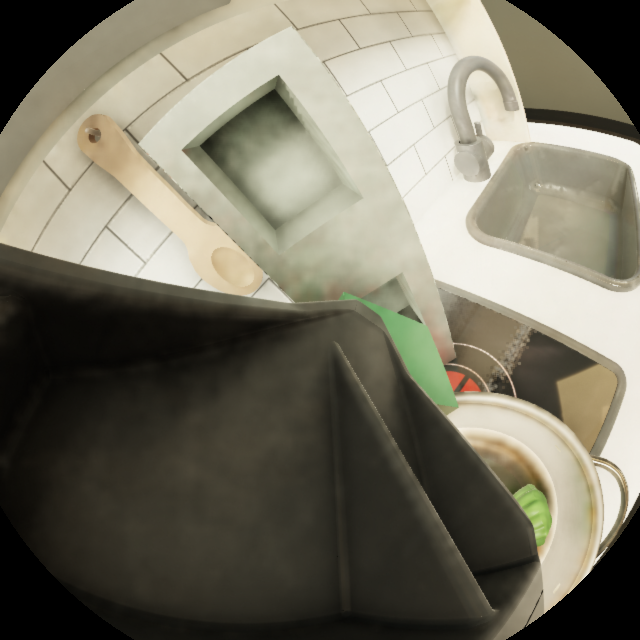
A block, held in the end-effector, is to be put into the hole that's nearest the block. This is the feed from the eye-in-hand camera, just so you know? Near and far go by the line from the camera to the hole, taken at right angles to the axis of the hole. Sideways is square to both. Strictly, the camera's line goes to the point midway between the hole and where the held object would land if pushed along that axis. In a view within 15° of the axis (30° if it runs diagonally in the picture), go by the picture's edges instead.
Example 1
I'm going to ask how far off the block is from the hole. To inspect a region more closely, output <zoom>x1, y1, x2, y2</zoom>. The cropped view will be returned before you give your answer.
<zoom>220, 190, 480, 450</zoom>
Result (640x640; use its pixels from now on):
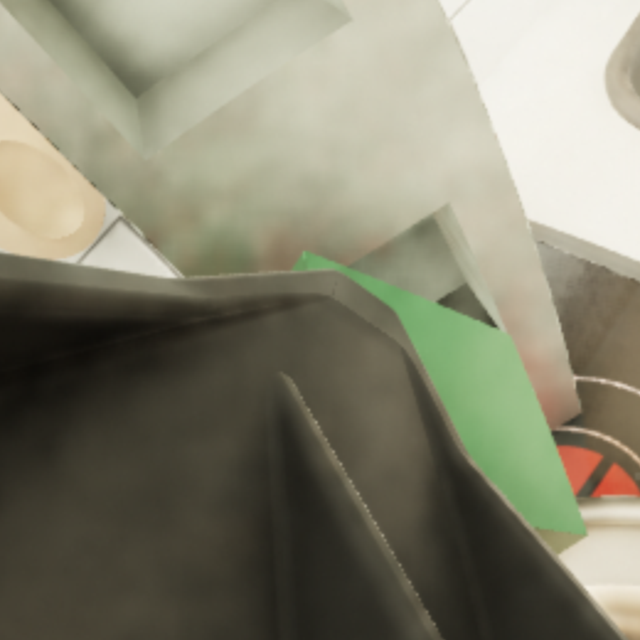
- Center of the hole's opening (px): [413, 332]
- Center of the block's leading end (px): [369, 353]
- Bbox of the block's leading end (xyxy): [222, 250, 510, 428]
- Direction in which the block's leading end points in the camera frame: [-0.03, -0.69, 0.73]
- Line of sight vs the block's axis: 48°
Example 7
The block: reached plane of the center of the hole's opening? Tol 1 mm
No
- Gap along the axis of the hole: 8 mm
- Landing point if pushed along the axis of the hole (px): [352, 319]
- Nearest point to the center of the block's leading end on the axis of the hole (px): [431, 364]
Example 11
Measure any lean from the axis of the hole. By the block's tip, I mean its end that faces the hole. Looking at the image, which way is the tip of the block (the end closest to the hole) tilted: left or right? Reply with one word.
right
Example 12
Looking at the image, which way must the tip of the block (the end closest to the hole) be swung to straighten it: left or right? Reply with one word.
left
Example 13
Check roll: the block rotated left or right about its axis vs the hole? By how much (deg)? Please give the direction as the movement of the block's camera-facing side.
Left, 31°
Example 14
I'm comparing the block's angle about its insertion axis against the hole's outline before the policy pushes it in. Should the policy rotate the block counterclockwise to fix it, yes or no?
No.
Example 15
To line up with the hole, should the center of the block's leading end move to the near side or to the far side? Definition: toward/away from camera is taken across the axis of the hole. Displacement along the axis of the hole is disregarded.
Far side
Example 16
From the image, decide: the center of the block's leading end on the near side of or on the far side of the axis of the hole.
Near side
